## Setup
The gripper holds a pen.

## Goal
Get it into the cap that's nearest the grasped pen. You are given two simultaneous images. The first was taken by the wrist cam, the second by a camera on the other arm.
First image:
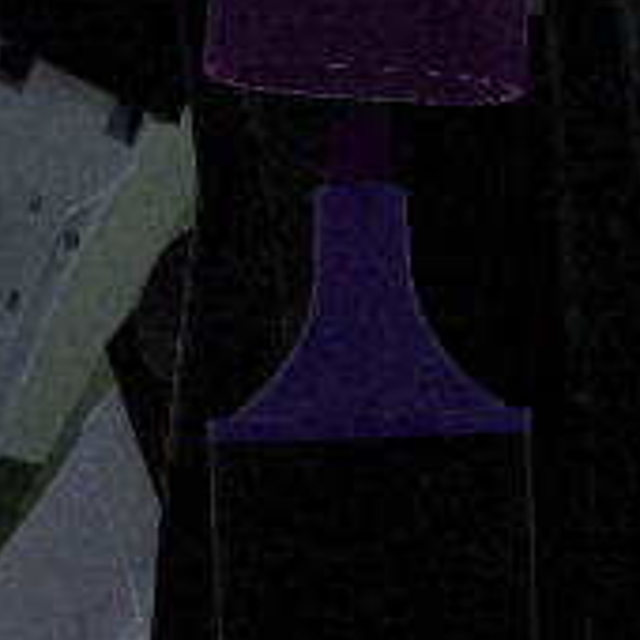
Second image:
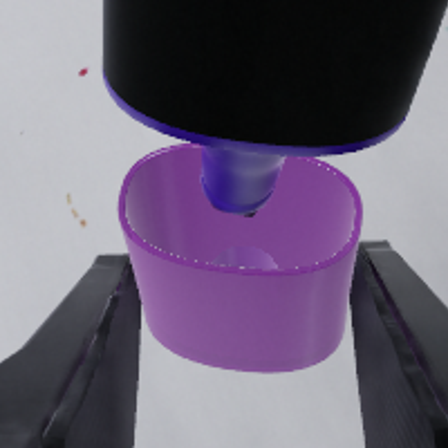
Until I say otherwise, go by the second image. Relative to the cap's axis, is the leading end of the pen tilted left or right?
left

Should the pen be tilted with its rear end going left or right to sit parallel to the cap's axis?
left

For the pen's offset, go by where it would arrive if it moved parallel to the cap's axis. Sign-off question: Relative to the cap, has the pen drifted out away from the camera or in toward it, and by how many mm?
In toward the camera, 2 mm

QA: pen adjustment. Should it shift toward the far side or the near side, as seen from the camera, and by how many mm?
Far side, 2 mm

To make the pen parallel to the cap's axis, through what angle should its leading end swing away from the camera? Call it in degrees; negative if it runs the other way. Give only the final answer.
-1

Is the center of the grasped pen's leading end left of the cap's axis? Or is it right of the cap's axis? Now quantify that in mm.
1 mm left
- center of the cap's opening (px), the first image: (362, 83)
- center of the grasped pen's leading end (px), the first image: (357, 112)
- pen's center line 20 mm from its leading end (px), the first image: (366, 345)
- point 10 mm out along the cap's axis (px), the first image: (352, 202)
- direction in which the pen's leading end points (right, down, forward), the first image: [-0.04, -1.00, -0.02]
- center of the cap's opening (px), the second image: (239, 205)
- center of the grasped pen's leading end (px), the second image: (233, 211)
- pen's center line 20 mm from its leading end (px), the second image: (252, 109)
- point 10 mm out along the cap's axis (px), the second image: (237, 158)
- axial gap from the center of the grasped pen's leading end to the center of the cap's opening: 2 mm
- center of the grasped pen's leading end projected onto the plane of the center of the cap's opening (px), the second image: (233, 220)
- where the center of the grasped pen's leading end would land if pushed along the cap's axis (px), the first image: (359, 87)
